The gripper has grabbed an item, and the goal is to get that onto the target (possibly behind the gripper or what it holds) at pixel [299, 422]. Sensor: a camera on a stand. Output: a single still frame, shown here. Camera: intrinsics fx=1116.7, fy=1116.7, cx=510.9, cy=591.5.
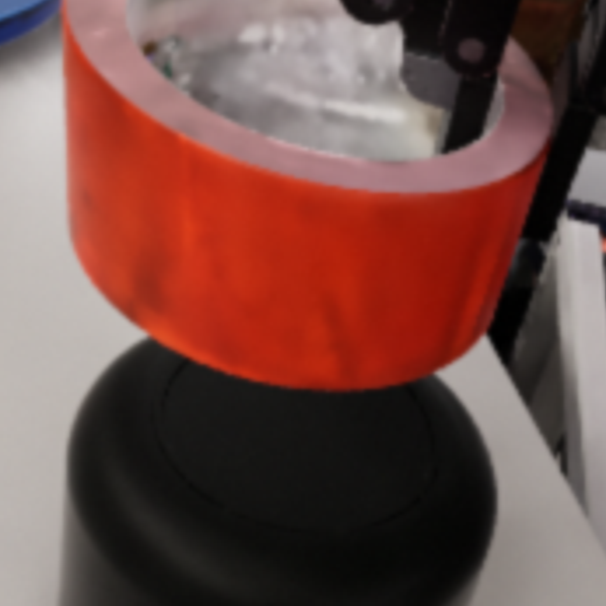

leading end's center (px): (292,248)
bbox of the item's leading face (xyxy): [67, 128, 494, 392]
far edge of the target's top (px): (314,325)
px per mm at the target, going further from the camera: 2.6
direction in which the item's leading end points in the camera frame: [-0.27, 0.61, 0.74]
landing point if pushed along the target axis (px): (268,402)
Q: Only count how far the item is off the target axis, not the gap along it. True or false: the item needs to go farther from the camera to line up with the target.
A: False
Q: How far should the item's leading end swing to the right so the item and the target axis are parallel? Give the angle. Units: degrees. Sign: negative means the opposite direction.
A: 0
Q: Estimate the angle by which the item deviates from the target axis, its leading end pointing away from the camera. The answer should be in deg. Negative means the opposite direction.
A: -1
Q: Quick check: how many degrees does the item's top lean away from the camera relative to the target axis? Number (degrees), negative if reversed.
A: 1
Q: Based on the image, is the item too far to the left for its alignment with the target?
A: Yes
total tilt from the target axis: 1°
